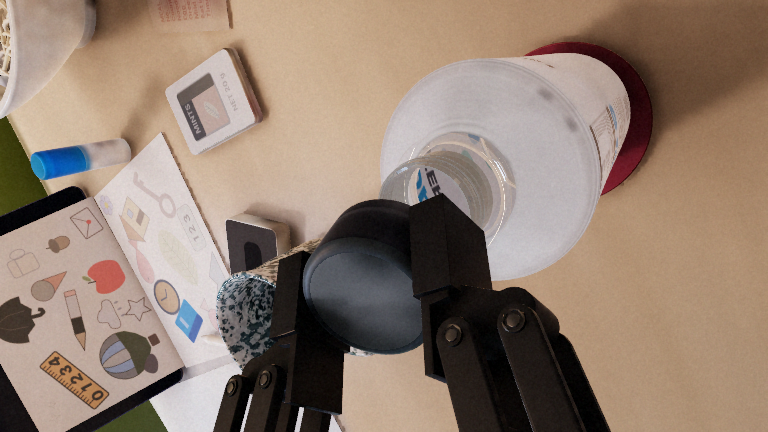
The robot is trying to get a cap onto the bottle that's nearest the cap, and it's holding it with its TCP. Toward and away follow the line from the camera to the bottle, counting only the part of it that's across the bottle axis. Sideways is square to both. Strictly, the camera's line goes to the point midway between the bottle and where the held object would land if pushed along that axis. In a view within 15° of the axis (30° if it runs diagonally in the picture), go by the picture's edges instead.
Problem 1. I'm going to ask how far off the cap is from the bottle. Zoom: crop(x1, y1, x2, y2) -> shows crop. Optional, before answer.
crop(250, 90, 560, 400)
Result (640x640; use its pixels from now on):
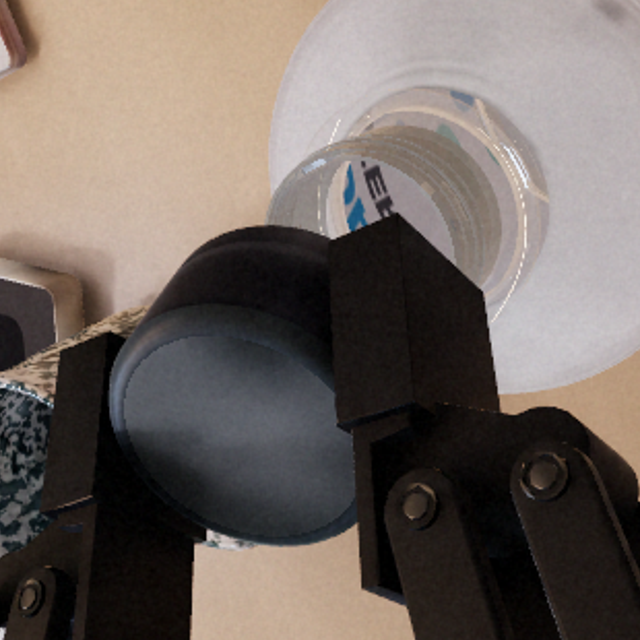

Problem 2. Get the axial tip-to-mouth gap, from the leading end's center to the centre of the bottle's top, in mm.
5 mm

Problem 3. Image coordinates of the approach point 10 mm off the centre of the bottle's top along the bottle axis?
(316, 284)

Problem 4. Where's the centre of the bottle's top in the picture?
(356, 256)

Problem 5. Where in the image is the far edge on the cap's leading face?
(209, 402)

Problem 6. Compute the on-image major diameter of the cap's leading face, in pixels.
269 px

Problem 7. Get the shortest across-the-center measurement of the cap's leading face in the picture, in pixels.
210 px

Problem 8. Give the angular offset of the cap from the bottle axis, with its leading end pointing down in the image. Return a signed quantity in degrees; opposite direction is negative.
-15.2

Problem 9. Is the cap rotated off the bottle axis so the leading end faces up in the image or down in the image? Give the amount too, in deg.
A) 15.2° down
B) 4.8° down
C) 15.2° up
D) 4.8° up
C

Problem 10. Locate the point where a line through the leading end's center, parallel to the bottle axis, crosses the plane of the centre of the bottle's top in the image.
(311, 327)

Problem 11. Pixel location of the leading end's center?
(291, 342)

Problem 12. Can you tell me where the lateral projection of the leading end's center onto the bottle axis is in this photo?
(336, 270)

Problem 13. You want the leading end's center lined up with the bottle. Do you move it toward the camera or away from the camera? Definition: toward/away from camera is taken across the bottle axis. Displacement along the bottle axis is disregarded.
Toward

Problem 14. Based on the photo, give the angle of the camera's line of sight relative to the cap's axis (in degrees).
38.9°

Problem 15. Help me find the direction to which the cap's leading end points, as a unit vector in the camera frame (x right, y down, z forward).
[0.30, -0.49, 0.82]

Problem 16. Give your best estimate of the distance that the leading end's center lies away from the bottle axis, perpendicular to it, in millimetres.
11 mm
